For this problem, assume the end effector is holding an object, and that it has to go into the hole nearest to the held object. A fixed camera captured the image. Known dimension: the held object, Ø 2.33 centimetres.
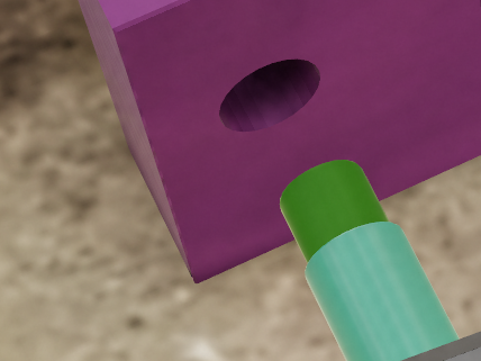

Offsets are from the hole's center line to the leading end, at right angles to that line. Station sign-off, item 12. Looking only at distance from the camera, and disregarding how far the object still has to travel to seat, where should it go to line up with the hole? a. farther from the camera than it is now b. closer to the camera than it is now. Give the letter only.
a

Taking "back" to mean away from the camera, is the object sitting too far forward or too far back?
too far forward

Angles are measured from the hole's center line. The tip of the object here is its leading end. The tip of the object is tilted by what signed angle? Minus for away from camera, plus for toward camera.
+2°

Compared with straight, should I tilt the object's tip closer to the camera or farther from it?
Farther from the camera.
